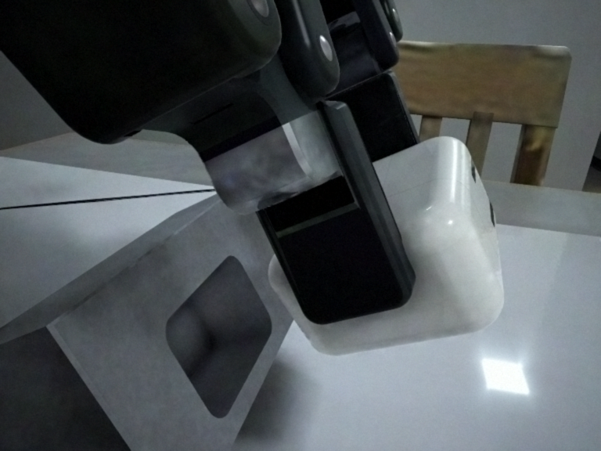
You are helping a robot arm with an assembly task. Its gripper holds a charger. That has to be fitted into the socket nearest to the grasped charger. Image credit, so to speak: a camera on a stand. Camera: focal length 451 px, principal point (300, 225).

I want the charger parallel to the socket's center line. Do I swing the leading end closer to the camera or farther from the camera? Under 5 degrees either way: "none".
Closer
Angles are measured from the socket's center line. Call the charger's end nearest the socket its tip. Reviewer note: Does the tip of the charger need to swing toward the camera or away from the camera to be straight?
The tip needs to swing 7° toward the camera.
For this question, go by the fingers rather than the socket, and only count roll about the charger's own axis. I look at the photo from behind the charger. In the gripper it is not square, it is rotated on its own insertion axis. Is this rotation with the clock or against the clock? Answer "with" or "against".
against
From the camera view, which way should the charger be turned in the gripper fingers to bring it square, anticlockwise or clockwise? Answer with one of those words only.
clockwise
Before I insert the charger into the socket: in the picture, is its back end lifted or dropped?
Dropped
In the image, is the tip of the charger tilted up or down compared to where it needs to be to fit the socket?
up
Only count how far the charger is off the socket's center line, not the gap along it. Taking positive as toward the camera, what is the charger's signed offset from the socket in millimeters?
+3.0 mm
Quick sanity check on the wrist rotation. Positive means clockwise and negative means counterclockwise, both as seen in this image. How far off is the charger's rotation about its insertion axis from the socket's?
-9°
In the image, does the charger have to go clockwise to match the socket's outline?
Yes.
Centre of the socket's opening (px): (227, 327)
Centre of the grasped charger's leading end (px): (309, 266)
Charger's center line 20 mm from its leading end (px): (378, 246)
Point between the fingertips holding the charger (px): (386, 258)
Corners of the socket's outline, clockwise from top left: (233, 250), (275, 325), (219, 428), (158, 329)
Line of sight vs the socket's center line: 55 degrees
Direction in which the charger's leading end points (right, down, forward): [-0.82, 0.29, 0.49]
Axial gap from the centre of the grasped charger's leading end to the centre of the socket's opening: 32.2 mm
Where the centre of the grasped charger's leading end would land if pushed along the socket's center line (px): (213, 300)
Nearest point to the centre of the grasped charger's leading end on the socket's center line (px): (324, 296)
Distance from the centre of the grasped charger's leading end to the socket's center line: 9.1 mm
